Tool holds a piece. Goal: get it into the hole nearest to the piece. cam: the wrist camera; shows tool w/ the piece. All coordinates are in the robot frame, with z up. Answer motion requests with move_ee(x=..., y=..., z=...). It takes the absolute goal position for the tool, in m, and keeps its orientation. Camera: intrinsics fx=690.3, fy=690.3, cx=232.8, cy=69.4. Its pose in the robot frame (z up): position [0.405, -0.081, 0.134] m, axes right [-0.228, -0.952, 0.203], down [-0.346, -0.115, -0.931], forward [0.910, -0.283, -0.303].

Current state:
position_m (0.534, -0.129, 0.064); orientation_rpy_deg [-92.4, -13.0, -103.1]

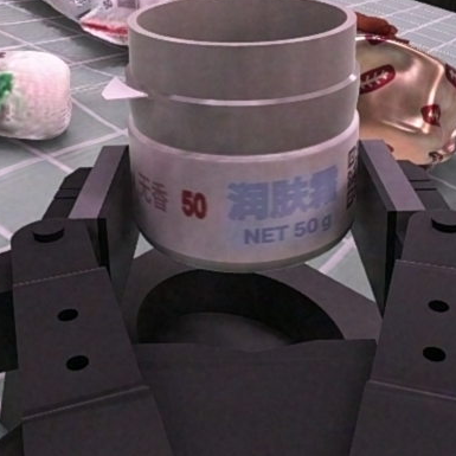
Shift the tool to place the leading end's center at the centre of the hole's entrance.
move_ee(x=0.532, y=-0.135, z=0.034)
